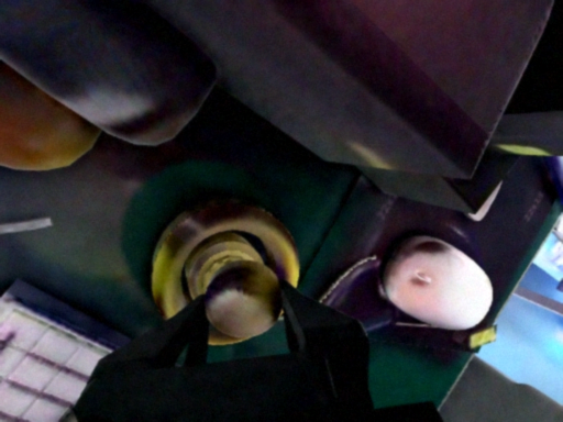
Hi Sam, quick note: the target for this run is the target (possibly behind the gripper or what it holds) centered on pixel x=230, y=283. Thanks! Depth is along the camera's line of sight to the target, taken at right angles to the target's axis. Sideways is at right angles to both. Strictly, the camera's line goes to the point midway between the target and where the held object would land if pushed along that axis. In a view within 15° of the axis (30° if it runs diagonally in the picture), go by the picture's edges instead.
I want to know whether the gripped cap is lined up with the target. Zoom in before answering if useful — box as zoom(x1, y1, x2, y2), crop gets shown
zoom(190, 200, 330, 340)
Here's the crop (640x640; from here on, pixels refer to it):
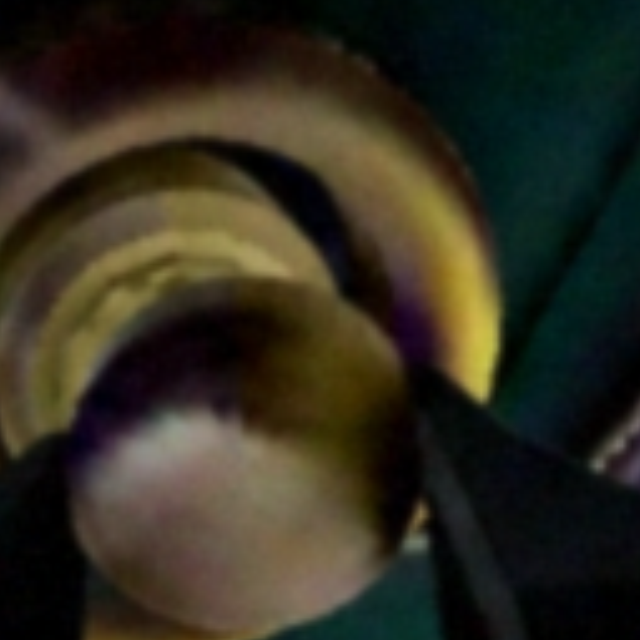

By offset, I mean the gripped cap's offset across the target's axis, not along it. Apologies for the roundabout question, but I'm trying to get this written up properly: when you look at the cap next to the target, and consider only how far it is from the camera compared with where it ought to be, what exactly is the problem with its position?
It's too close to the camera

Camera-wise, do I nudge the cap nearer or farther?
farther

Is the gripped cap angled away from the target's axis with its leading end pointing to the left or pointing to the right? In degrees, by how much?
right, 15 degrees

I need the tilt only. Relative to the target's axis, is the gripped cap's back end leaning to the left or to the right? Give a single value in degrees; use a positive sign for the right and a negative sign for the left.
-15

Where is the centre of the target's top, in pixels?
(186, 384)

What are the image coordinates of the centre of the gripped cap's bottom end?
(248, 436)

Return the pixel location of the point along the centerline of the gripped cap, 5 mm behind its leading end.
(246, 457)

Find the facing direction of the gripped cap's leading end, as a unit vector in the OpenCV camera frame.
[-0.08, -0.24, 0.97]

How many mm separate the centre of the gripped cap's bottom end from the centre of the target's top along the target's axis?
32.9 mm

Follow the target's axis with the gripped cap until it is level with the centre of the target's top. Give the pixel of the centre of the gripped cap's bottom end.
(190, 334)
